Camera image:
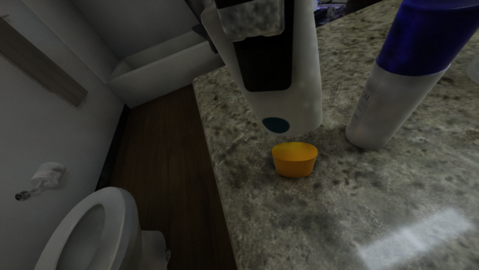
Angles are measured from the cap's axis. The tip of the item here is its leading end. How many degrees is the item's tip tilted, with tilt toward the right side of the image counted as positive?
12°
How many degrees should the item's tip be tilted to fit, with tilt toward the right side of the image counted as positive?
-12°
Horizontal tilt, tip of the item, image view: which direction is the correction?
Left
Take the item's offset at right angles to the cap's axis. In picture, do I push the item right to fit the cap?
Yes
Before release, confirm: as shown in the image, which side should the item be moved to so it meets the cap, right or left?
Right
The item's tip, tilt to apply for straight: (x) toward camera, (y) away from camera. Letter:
x
